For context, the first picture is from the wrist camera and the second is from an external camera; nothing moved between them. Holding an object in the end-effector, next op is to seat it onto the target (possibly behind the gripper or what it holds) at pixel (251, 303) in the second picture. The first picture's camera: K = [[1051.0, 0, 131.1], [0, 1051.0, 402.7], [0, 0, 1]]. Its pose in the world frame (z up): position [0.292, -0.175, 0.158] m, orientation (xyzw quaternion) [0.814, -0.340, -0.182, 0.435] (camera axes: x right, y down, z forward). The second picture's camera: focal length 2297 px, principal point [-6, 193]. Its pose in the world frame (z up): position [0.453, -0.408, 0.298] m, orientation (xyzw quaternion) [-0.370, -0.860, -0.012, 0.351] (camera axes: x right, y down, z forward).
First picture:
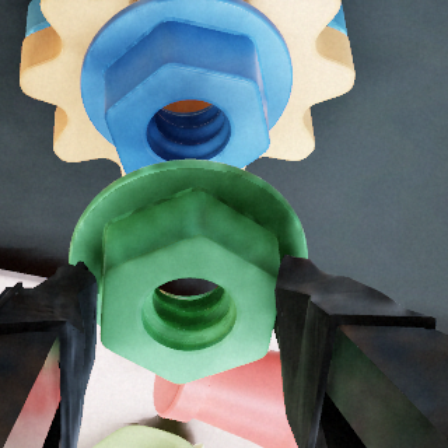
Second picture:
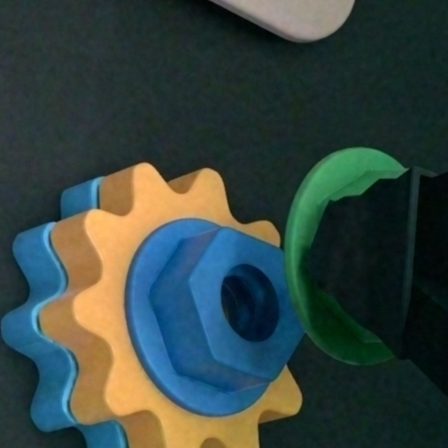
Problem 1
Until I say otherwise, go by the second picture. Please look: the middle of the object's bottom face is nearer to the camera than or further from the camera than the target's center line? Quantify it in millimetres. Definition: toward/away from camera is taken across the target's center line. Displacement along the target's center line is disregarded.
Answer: 1 mm further

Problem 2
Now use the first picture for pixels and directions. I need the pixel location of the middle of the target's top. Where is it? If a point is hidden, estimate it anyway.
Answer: [188, 133]

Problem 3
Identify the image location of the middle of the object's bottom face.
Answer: [187, 260]

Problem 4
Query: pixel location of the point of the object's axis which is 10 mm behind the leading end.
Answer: [188, 304]

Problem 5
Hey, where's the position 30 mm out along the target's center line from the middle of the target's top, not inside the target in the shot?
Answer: [195, 281]

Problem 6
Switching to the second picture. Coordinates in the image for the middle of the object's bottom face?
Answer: [356, 256]

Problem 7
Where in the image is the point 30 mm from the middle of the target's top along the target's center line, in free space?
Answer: [385, 264]

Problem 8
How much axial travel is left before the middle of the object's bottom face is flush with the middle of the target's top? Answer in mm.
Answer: 24 mm

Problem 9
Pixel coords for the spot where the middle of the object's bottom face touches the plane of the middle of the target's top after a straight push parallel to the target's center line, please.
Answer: [252, 287]

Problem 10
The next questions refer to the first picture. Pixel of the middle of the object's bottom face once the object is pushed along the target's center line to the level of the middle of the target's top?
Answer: [183, 147]
